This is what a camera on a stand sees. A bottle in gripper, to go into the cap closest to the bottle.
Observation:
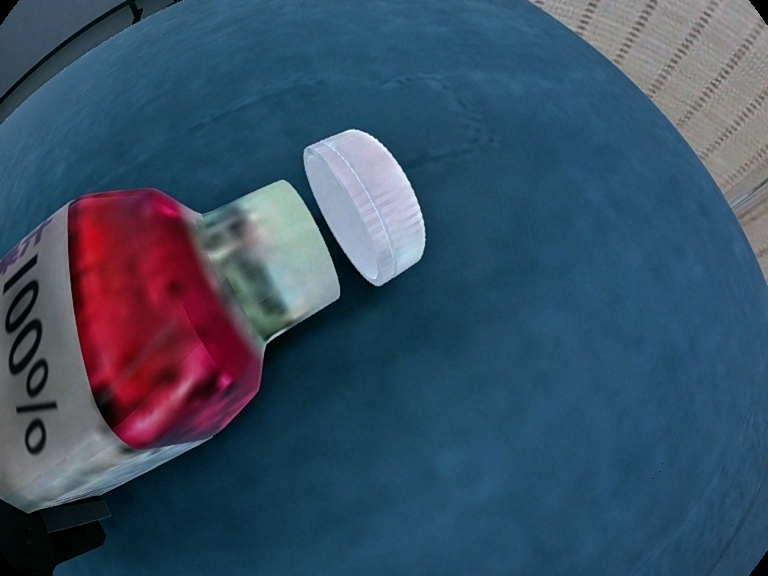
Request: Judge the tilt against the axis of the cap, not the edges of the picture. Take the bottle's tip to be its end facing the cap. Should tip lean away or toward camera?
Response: toward
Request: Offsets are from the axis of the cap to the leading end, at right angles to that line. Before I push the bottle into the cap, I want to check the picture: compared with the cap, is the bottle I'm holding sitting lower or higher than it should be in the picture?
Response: lower
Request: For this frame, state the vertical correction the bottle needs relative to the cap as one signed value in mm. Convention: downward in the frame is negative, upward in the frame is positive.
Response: +1 mm
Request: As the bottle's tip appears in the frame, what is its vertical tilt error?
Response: Tip tilted down
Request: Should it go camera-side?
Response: Yes.
